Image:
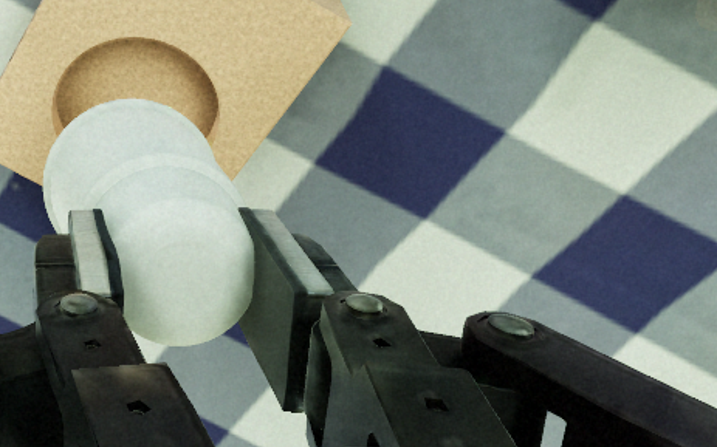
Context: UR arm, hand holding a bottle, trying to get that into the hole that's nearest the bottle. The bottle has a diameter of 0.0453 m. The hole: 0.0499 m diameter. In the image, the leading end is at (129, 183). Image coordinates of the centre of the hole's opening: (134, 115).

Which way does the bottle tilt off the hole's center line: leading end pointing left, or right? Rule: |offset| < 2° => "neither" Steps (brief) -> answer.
Leading end at (129, 183)
50 mm back along its center line: (163, 242)
If it were straight, that would be at (115, 302)
The difference has a component of 40.1 px right
At about 4.91 px/mm, that's 40.1 / 4.91 = 8.2 mm
Its rear end leans asin(8.2 / 50) = 9° that way, so its leading end points left
Final answer: left
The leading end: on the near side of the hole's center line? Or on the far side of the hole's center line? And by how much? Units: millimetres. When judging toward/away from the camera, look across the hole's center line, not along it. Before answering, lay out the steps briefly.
Leading end at (129, 183), hole at (134, 115)
Gap along the axis ≈ 37.3 mm
Pushed straight in, it lands at (136, 121)
Its miss has a component of 5.9 px to the far side
Scale that way ≈ 2.99 px/mm
Offset = 5.9 / 2.99 = 2.0 mm
Final answer: 2.0 mm to the far side
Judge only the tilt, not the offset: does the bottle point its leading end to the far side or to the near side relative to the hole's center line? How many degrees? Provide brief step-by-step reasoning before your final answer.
Leading end at (129, 183)
50 mm back along its center line: (163, 242)
If it were straight, that would be at (115, 302)
The difference has a component of 57.7 px to the near side
At about 3.95 px/mm, that's 57.7 / 3.95 = 14.6 mm
Its rear end leans asin(14.6 / 50) = 17° that way, so its leading end points to the far side
Final answer: 17° to the far side
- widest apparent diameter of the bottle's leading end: 174 px
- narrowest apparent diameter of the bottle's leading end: 166 px
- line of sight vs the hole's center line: 26°
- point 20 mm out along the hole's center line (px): (130, 146)
